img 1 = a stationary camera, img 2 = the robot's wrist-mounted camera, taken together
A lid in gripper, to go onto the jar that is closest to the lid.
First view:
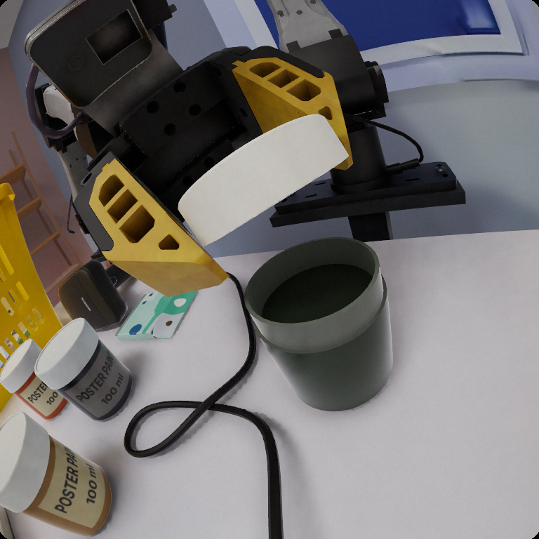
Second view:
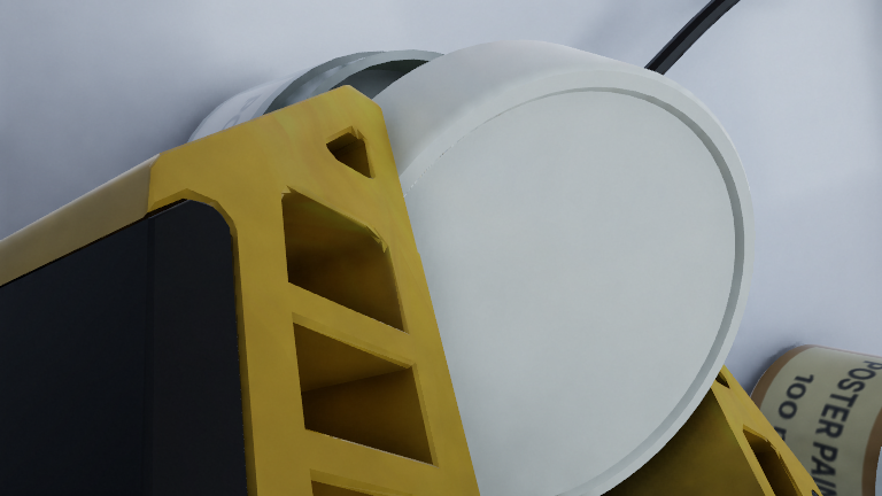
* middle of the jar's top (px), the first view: x=308, y=273
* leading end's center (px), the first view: x=275, y=199
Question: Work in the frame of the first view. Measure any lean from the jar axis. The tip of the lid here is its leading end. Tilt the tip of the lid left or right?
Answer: Left
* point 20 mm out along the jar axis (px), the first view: x=289, y=222
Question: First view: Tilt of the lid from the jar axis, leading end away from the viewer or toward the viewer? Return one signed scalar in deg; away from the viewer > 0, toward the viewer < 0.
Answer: -13
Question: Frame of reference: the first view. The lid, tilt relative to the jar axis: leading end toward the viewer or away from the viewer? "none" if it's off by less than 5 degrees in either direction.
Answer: toward
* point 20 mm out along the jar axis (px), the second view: x=492, y=217
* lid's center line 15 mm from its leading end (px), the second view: x=564, y=318
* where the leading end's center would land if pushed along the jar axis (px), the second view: x=400, y=253
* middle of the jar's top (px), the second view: x=421, y=214
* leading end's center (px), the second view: x=496, y=267
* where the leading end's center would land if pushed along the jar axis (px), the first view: x=301, y=266
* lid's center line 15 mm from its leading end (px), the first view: x=249, y=161
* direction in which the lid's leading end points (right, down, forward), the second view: [-0.43, -0.34, 0.83]
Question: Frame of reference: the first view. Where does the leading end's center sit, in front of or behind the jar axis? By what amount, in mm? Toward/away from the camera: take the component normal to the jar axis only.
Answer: behind, 6.6 mm
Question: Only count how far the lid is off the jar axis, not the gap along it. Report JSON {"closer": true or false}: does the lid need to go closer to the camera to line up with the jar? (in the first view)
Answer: {"closer": true}
